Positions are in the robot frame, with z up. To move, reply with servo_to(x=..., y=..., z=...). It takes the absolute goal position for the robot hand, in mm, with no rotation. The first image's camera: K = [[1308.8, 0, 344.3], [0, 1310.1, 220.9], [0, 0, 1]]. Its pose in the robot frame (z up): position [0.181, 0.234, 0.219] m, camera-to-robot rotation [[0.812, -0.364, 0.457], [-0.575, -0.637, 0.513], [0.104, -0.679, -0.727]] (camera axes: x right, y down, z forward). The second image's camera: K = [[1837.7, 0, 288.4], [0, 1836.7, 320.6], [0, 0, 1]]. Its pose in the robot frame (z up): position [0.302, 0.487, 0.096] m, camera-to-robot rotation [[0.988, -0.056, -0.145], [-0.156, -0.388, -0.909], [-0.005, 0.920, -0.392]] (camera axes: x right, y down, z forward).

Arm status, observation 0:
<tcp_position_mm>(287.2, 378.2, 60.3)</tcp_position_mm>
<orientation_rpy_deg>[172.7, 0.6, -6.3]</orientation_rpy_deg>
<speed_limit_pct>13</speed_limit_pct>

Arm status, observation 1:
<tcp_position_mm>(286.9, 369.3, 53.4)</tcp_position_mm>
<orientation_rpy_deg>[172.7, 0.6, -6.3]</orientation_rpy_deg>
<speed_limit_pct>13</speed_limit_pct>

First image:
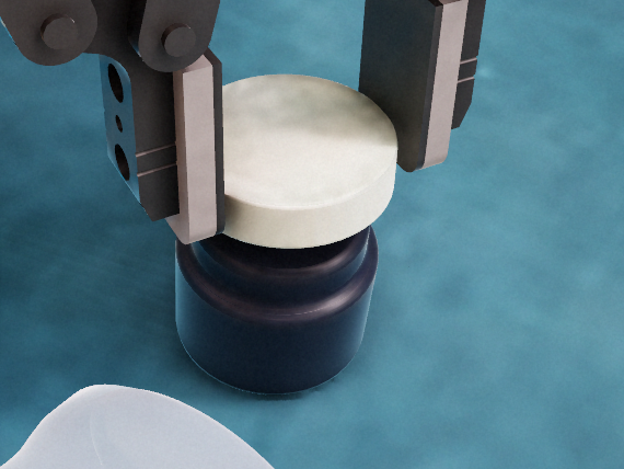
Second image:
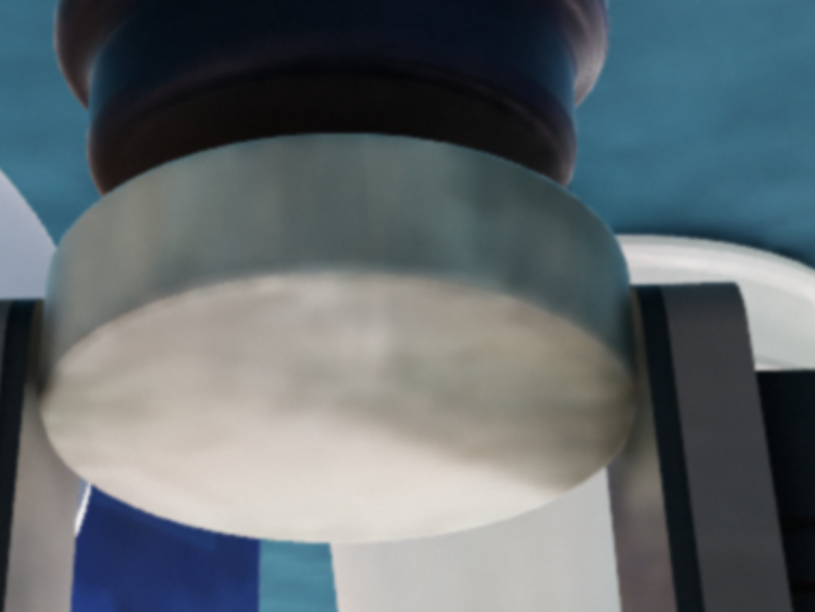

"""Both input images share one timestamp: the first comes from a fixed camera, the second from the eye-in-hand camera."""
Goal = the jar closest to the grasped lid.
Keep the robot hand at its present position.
servo_to(x=286.9, y=369.3, z=53.4)
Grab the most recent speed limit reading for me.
13%
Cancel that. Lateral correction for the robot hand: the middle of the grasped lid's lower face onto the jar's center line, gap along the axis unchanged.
servo_to(x=286.6, y=369.8, z=53.4)
